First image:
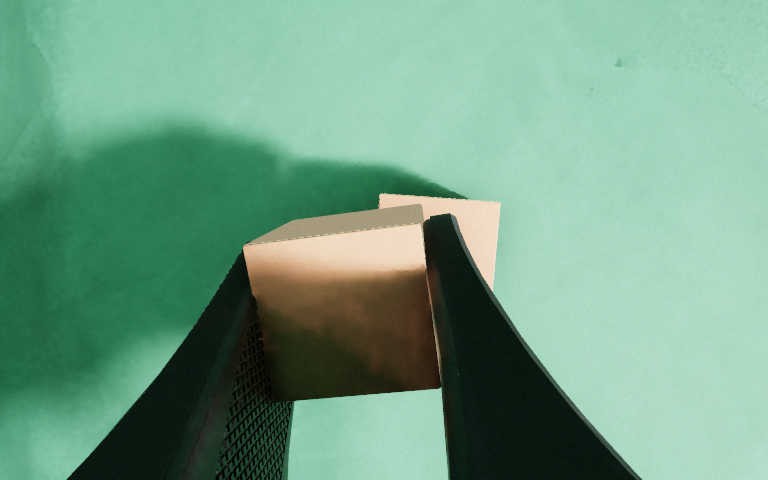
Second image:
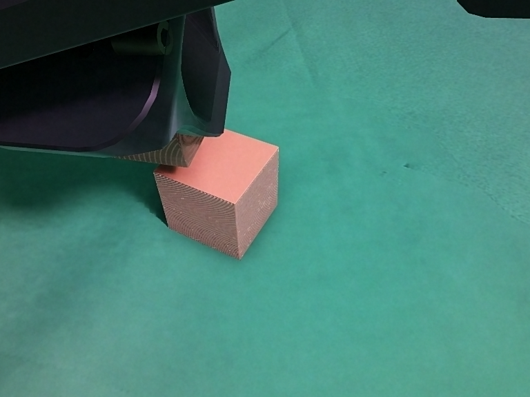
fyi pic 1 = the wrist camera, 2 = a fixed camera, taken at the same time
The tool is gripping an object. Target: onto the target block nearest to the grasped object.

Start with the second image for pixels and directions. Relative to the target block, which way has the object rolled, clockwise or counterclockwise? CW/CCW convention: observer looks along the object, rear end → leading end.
Counterclockwise
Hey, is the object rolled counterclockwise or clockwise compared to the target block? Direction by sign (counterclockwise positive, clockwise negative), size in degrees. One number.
12
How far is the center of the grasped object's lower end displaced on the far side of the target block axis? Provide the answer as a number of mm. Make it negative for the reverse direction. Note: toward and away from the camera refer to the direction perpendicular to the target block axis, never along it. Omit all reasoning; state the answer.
7.9
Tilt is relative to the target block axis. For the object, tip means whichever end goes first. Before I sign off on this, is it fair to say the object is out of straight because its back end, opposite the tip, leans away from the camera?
No
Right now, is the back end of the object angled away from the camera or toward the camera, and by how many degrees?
Toward the camera, 2 degrees
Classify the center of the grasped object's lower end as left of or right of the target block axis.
Left
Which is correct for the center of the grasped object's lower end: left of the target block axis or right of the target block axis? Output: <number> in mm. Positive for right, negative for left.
-15.8
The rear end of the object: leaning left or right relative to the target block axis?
Left
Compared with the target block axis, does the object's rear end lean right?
No
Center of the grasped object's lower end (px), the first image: (365,273)
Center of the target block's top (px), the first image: (435,255)
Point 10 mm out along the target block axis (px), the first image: (439,260)
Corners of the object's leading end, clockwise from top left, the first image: (291,220), (422,202), (437,326), (312,338)
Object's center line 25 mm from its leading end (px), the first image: (347,309)
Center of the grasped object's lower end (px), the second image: (162,128)
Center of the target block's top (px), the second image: (217,158)
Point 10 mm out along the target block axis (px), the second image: (214,134)
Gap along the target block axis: 9.0 mm
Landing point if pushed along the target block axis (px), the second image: (167,150)
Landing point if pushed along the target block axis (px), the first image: (367,267)
